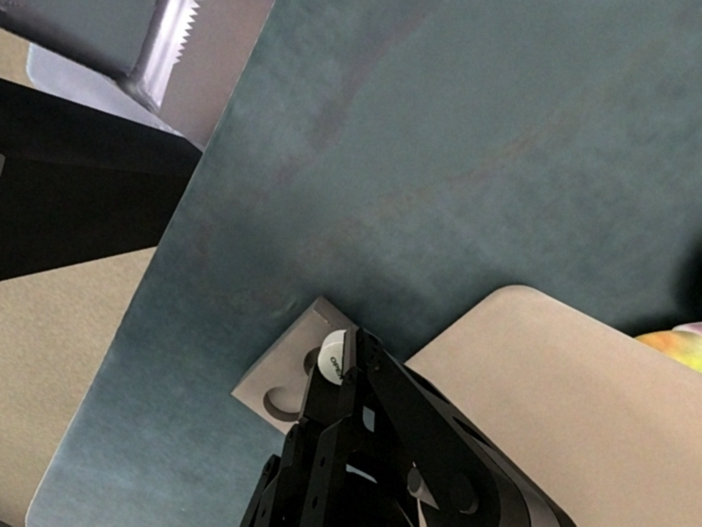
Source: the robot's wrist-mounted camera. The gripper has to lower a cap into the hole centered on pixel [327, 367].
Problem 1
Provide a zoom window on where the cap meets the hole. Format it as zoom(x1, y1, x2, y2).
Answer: zoom(260, 260, 430, 430)
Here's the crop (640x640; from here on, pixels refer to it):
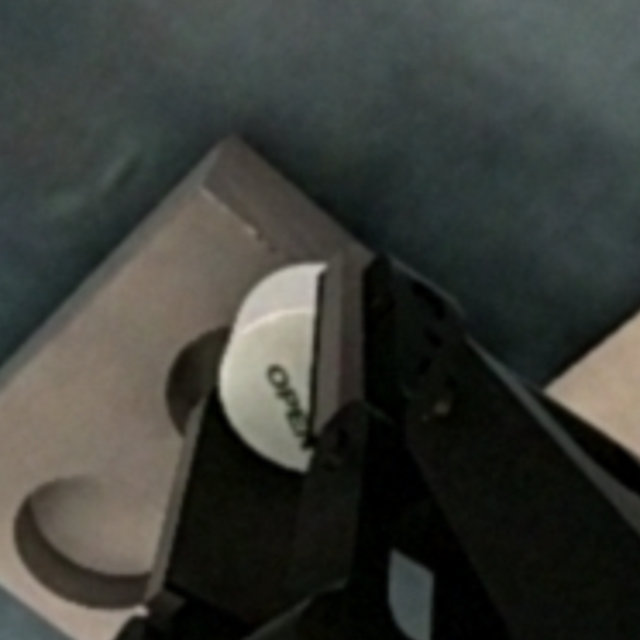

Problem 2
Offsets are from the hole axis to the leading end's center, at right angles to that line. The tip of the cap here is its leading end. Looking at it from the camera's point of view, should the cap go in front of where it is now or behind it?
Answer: behind

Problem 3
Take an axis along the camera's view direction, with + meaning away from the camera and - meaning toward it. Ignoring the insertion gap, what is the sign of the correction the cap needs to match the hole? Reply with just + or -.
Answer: +

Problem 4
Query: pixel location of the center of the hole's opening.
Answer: [255, 403]

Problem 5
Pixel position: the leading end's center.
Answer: [324, 342]

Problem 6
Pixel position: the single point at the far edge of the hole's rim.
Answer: [240, 475]

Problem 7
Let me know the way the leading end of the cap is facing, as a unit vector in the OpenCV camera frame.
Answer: [0.11, -0.27, 0.96]

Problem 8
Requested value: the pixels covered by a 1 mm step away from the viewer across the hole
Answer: 4.3

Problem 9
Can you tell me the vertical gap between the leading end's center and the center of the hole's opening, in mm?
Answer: 4.7 mm
